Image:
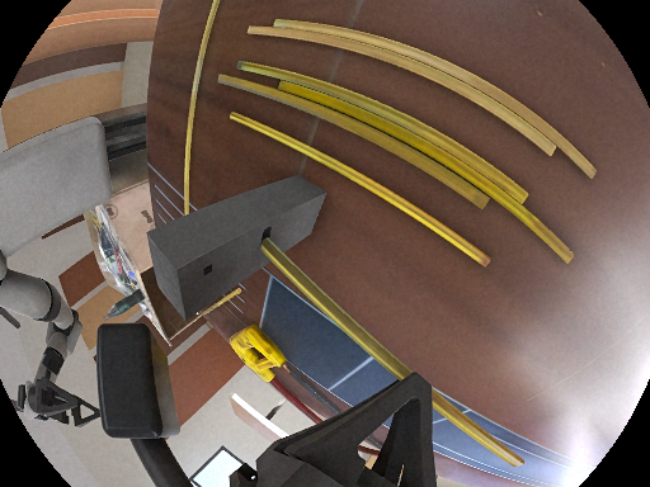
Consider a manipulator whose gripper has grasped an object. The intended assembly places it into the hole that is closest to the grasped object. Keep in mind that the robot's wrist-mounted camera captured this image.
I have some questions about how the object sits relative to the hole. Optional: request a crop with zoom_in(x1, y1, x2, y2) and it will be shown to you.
zoom_in(220, 200, 350, 330)
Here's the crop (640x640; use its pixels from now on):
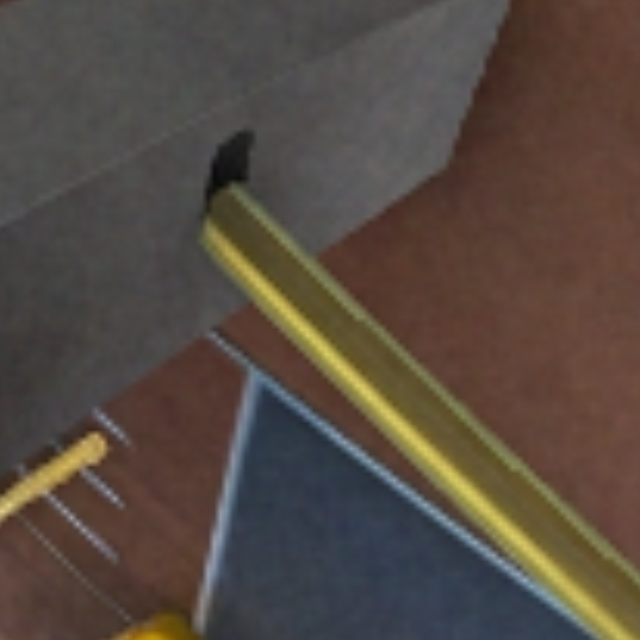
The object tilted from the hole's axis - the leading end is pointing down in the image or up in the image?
up
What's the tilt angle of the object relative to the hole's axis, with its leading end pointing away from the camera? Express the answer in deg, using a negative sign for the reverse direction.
1
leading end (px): (219, 215)
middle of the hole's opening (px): (227, 175)
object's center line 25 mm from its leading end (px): (356, 355)
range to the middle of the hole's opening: 14.6 cm
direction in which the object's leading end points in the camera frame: [-0.72, -0.64, 0.27]
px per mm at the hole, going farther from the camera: 3.6
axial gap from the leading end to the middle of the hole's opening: 1 mm
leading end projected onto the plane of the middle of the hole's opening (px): (211, 209)
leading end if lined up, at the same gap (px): (235, 181)
